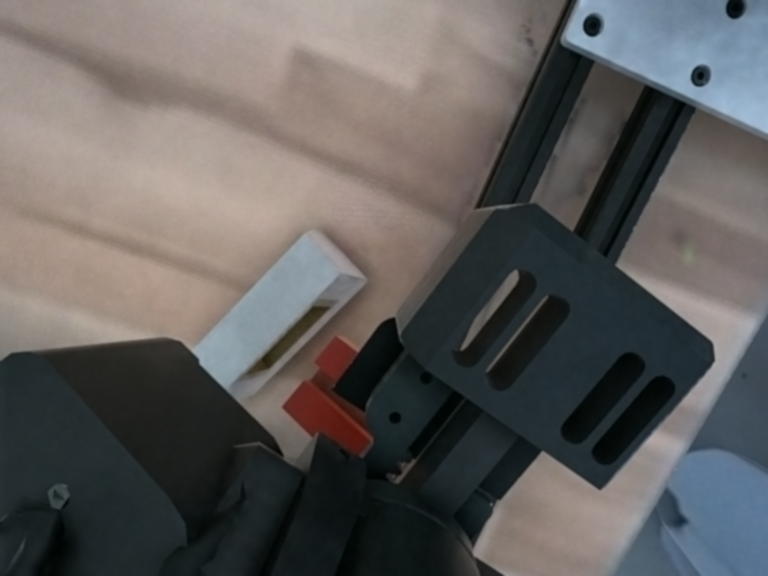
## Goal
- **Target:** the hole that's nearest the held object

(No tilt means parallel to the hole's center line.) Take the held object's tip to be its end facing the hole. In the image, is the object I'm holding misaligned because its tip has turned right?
No
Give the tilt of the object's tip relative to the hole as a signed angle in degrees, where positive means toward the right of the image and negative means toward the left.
-8°
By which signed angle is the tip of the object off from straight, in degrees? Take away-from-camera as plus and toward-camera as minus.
+4°
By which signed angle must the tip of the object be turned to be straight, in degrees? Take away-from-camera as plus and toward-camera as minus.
-4°
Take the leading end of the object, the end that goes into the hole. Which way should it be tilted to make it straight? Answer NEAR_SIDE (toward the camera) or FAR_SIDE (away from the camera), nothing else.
NEAR_SIDE
